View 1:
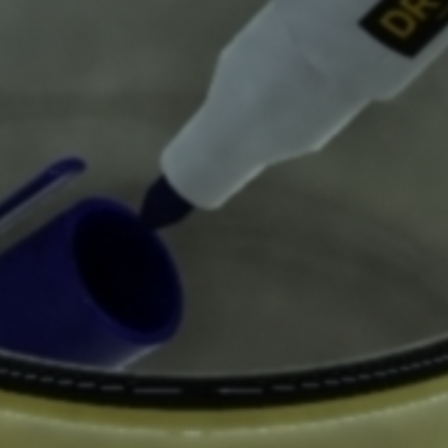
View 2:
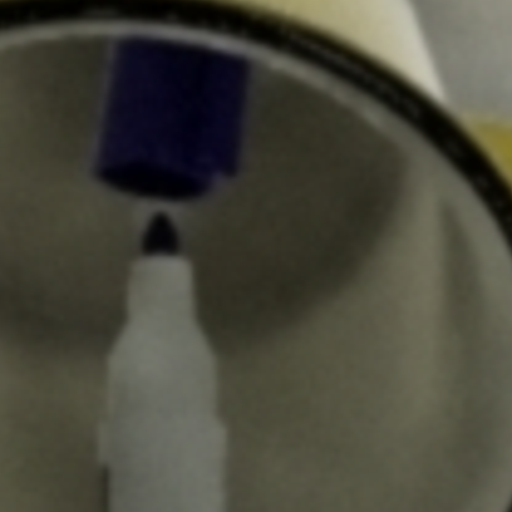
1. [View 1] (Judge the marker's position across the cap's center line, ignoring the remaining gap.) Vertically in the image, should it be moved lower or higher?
Lower
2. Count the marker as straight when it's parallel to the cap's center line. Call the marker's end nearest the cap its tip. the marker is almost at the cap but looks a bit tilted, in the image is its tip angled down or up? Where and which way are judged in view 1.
its tip is angled down.
